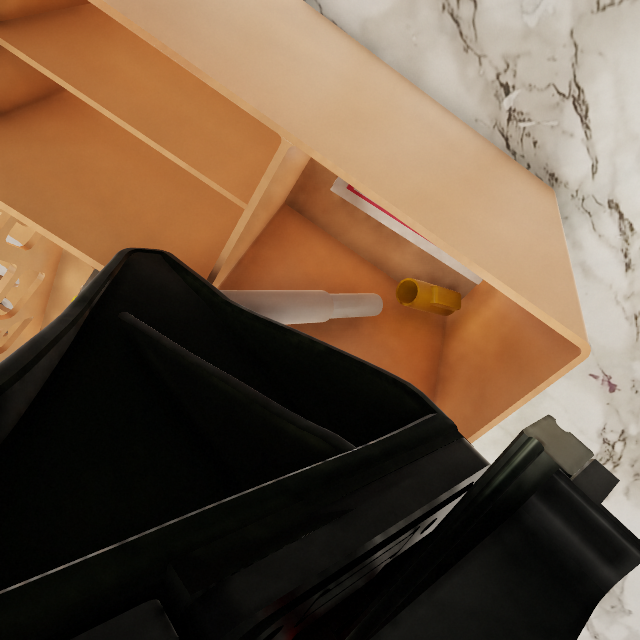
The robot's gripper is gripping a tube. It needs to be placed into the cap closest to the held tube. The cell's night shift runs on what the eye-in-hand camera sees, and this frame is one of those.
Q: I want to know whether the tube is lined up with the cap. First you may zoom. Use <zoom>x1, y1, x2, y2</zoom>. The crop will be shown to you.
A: <zoom>310, 260, 440, 390</zoom>
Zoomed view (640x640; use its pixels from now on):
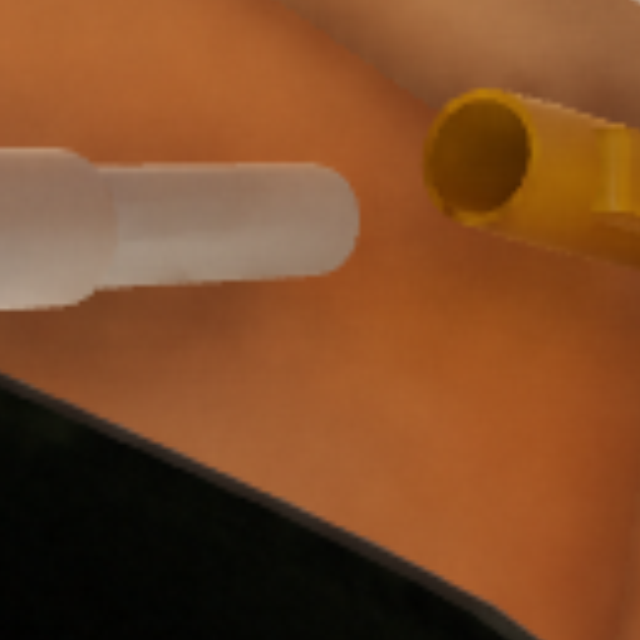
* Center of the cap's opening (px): [479, 156]
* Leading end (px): [314, 220]
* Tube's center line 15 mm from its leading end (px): [173, 224]
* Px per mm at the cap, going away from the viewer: 11.9
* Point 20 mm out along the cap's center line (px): [315, 110]
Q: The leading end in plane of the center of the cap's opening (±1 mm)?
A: No
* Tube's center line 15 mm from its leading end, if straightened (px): [178, 188]
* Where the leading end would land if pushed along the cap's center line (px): [415, 243]
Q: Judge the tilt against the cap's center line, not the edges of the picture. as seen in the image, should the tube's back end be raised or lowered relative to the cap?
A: it should be raised.
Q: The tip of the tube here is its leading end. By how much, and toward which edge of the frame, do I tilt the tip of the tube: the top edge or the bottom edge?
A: 9° toward the bottom edge
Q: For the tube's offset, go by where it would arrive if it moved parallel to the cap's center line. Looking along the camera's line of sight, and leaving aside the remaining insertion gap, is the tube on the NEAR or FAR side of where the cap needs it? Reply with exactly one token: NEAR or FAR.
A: FAR
